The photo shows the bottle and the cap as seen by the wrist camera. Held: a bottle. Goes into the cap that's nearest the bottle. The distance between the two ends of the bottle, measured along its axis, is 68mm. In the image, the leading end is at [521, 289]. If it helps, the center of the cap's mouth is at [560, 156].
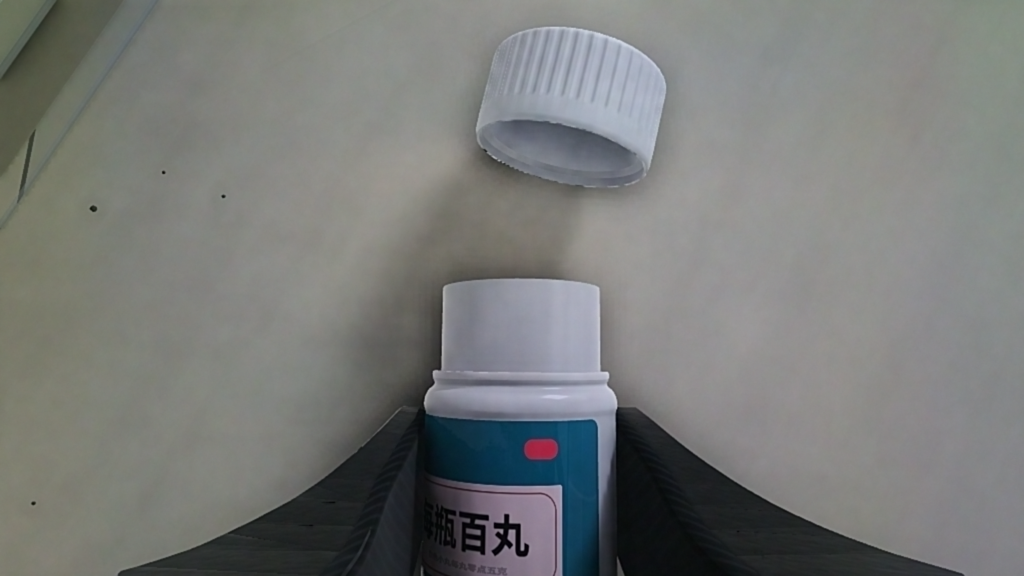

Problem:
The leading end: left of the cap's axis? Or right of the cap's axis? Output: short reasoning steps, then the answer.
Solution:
Leading end at [521, 289], cap at [560, 156]
Gap along the axis ≈ 28.0 mm
Pushed straight in, it lands at [552, 155]
Its miss has a component of 7.7 px left
Scale that way ≈ 4.97 px/mm
Offset = 7.7 / 4.97 = 1.5 mm
=> left

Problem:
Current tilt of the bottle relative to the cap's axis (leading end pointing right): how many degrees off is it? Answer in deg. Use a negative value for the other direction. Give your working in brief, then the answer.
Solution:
Leading end at [521, 289]
50 mm back along its center line: [519, 556]
If it were straight, that would be at [460, 547]
The difference has a component of 59.0 px right
At about 5.36 px/mm, that's 59.0 / 5.36 = 11.0 mm
Its tail end leans asin(11.0 / 50) = 13° that way, so its leading end points left
=> -13

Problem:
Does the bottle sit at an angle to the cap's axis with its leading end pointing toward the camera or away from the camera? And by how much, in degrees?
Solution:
away, 1°

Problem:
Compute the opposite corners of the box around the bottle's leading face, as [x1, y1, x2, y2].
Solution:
[443, 278, 599, 297]

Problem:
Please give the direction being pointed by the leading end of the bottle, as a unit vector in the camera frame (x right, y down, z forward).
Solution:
[0.01, -0.99, 0.13]
